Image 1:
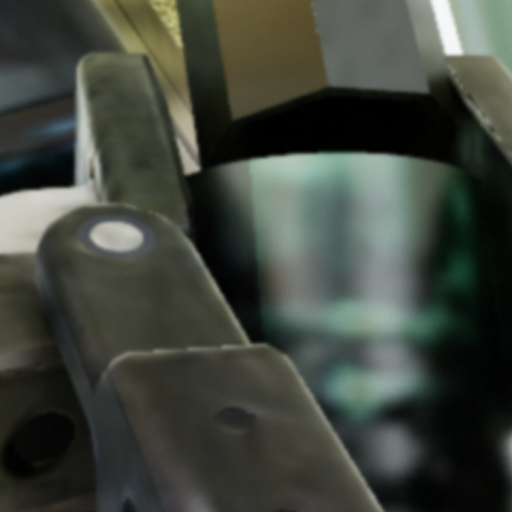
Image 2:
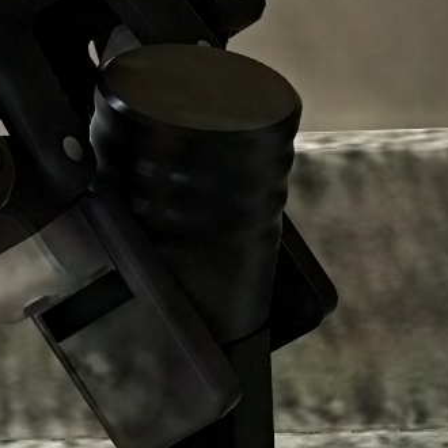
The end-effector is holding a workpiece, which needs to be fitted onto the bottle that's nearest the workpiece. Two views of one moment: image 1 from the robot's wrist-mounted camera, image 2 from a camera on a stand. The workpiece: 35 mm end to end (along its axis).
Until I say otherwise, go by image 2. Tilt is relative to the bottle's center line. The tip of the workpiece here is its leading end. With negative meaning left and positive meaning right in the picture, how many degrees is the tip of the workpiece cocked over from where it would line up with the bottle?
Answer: -10°

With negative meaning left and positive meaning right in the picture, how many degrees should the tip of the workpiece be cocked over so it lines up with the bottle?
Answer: 10°

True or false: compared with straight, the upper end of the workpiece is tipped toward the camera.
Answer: True

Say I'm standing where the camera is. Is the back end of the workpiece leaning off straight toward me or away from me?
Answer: Toward

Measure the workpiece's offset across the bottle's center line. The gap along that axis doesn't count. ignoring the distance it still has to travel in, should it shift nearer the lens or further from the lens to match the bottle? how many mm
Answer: further from the lens, 2.0 mm

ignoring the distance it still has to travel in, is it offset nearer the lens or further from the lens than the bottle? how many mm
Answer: nearer the lens, 2.0 mm

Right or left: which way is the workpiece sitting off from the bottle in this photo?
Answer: left
